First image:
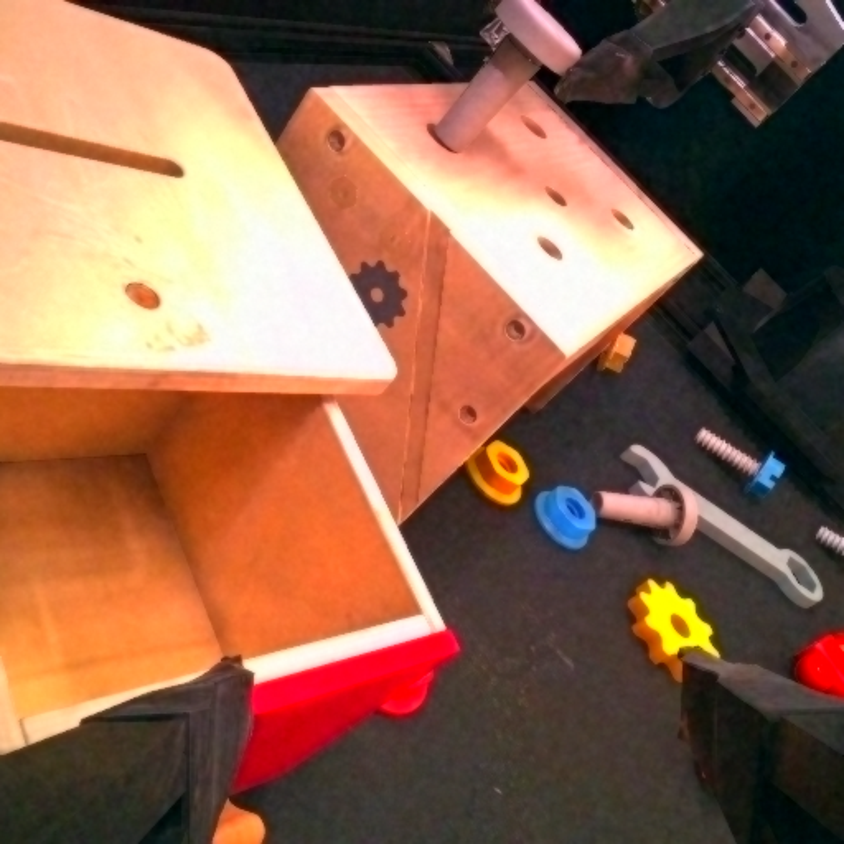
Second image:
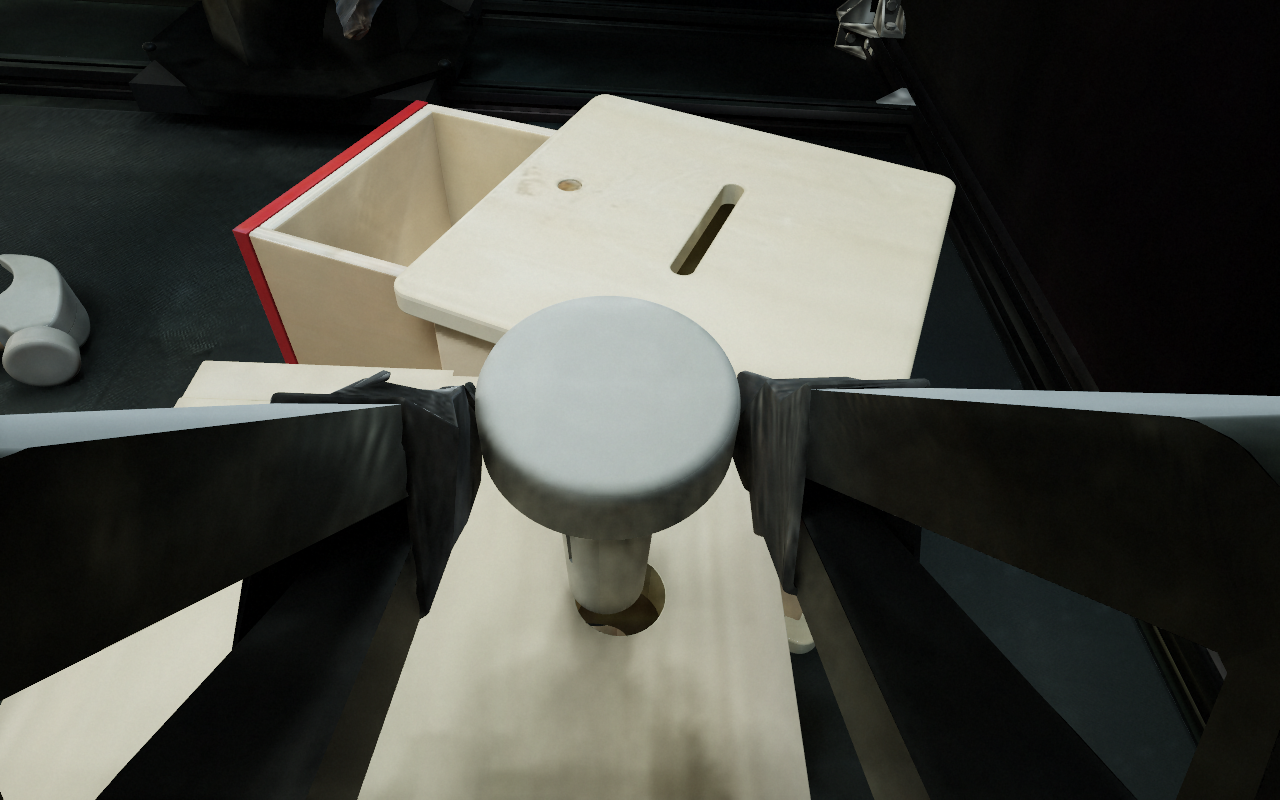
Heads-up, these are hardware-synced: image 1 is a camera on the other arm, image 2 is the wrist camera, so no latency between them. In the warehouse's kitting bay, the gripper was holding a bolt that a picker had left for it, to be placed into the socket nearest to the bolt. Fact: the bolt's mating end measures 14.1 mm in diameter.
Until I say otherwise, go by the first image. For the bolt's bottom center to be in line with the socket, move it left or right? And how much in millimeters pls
Left, 1.7 mm

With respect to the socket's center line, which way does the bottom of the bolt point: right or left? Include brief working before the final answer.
Bottom at (447, 141)
50 mm back along its center line: (537, 33)
If it were straight, that would be at (531, 31)
The difference has a component of 6.3 px right
At about 2.87 px/mm, that's 6.3 / 2.87 = 2.2 mm
Its top leans asin(2.2 / 50) = 3° that way, so its bottom points left
So: Left

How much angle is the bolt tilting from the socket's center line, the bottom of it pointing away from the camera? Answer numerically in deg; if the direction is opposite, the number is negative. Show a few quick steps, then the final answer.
If it were straight, the bolt would be seen about 70° from end-on
It's seen about 75° from end-on
Its top leans 75 - 70 = 5° farther from the camera, so its bottom points closer to the camera
So: -5

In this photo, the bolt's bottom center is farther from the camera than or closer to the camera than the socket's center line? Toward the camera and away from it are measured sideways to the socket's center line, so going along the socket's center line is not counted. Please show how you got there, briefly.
The first image: bottom at (447, 141), socket at (443, 138)
The second image: bottom at (606, 579), socket at (620, 593)
Let g be the gap along the axis, d the offset away from the first image's camera, and s the offset to the right in the first image
s ≈ 1.7 mm
In the first image it looks 0.1 mm out along the axis: 0.94 g + 0.33 d = 0.1
In the second image it looks 2.4 mm out along the axis: 0.5 g - 0.81 d - 0.31 s = 2.4
Solving: g = 1.1 mm, d = -2.9 mm
So: Closer
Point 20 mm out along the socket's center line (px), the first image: (475, 96)
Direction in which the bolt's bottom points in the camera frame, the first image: [-0.63, 0.62, 0.47]
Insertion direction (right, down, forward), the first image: [-0.58, 0.61, 0.55]
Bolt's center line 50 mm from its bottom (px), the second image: (608, 410)
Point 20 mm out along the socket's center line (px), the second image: (624, 530)
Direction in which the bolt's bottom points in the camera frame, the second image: [-0.04, 0.62, 0.78]
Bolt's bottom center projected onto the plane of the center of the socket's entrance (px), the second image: (606, 582)
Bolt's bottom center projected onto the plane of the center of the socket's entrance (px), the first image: (445, 143)

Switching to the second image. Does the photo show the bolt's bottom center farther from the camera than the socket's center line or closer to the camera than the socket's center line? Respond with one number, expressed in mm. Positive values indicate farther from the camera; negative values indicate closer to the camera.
2.1

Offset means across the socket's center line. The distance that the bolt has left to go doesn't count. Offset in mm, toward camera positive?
-2.1 mm
